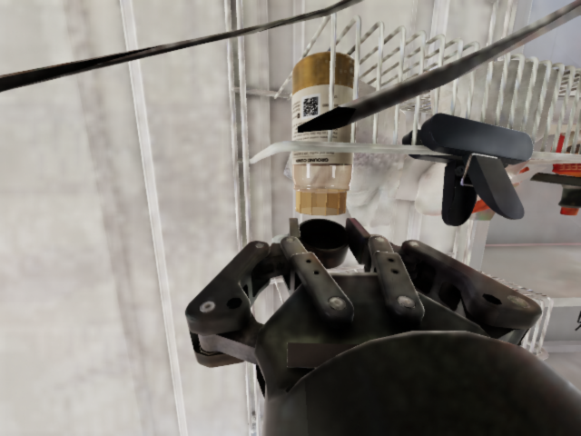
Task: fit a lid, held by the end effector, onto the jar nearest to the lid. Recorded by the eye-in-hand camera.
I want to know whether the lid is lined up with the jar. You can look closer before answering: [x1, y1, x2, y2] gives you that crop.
[280, 190, 380, 290]
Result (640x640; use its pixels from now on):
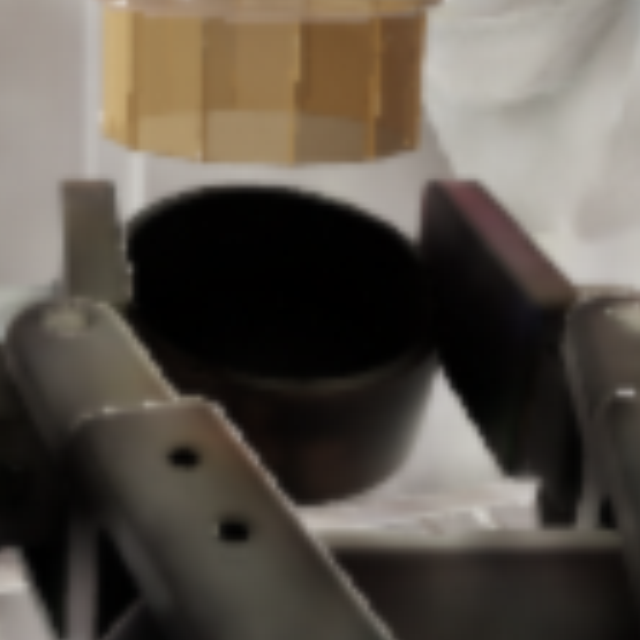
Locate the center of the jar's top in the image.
[259, 135]
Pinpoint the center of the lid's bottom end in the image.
[274, 276]
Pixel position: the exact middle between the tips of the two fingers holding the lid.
[262, 243]
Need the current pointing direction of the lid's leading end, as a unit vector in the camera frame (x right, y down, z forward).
[0.03, -0.84, -0.53]
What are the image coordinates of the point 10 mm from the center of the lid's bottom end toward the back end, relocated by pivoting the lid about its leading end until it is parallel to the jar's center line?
[272, 350]
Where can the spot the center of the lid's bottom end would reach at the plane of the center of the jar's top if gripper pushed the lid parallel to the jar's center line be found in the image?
[279, 131]
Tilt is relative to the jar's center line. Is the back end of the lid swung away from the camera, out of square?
Yes
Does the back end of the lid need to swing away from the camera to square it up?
No
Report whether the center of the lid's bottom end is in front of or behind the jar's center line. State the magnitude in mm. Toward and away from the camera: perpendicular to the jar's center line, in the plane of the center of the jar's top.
Hard to tell from this view: probably between 1.0 mm in front and 16.0 mm behind. A closer look or another angle would help.
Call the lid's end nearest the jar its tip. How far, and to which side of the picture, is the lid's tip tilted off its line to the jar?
4.7° to the right
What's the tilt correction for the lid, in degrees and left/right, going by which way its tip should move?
4.7° left
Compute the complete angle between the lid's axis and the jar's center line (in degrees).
20.3
